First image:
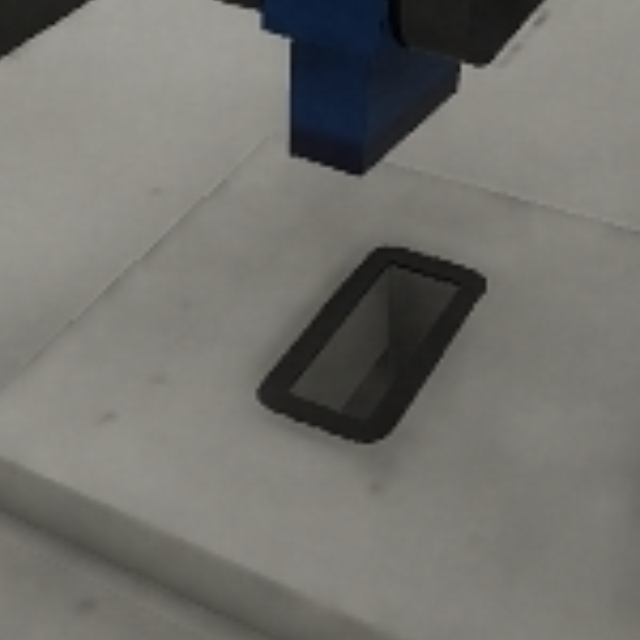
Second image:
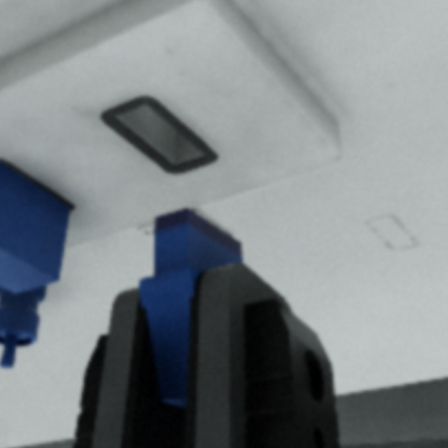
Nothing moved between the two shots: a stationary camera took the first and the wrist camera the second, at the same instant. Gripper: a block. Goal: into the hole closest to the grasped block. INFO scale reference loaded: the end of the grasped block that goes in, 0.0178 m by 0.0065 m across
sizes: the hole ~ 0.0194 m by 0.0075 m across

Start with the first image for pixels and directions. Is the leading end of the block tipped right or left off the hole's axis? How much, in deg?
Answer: left, 3°

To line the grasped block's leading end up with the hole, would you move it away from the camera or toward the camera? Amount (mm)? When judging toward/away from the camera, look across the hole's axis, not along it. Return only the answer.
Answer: toward, 8.2 mm
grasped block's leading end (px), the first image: [378, 120]
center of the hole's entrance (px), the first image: [378, 334]
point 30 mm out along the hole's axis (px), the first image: [382, 4]
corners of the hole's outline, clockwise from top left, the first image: [388, 259], [464, 283], [366, 423], [283, 391]
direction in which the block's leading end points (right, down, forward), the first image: [-0.04, 0.80, 0.60]
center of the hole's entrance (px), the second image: [161, 138]
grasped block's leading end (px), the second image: [199, 230]
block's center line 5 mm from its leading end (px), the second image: [200, 259]
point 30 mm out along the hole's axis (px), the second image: [152, 301]
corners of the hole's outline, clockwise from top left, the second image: [112, 117], [146, 103], [207, 157], [174, 168]
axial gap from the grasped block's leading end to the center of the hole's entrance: 16.1 mm
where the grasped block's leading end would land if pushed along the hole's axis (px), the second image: [200, 150]
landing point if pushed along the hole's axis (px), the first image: [376, 274]

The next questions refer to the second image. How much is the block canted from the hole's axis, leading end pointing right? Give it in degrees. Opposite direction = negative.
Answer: -2
